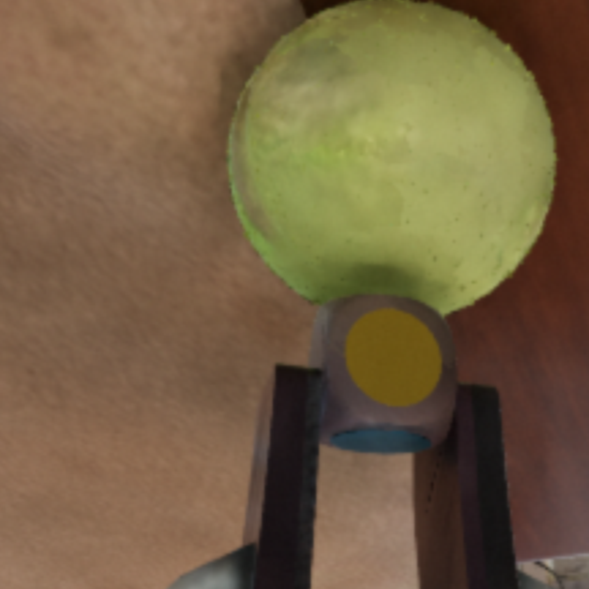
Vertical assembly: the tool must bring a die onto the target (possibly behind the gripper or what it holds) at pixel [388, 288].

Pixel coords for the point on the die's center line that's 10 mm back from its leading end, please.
[376, 376]

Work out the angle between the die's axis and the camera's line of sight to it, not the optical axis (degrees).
69

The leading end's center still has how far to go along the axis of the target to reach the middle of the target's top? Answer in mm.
7.5 mm

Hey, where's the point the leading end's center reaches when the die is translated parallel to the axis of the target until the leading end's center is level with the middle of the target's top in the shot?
[378, 278]

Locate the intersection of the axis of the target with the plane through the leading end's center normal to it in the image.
[388, 325]

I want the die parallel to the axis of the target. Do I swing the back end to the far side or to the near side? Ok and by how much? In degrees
15° to the near side

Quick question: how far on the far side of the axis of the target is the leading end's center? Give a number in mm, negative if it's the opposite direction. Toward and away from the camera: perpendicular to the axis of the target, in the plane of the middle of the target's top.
-2.7

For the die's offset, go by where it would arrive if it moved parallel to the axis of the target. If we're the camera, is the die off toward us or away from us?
toward us

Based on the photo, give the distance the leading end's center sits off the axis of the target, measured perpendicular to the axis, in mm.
3.3
